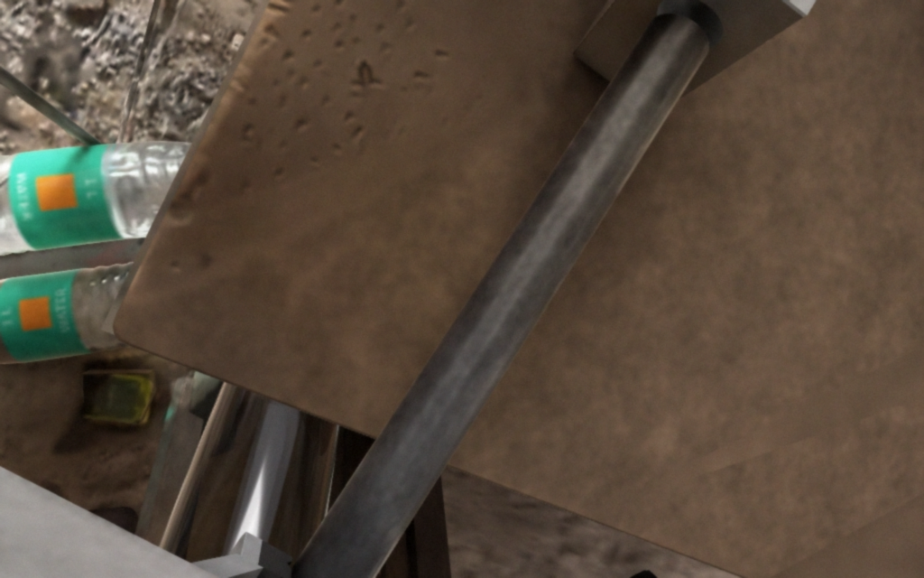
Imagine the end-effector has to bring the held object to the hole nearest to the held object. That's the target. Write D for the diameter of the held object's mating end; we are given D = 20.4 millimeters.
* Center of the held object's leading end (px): [678, 37]
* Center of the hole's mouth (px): [689, 23]
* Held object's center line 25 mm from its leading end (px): [637, 101]
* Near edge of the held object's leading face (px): [691, 17]
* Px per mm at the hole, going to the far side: 2.2
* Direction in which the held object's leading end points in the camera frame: [0.55, -0.83, 0.12]
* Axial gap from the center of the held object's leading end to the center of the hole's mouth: 3 mm
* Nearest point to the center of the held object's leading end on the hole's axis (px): [684, 31]
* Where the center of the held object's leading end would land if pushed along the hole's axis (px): [684, 29]
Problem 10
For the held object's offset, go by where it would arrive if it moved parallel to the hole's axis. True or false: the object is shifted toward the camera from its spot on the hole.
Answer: False
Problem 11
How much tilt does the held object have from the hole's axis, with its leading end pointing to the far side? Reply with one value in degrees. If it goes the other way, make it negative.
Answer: 1
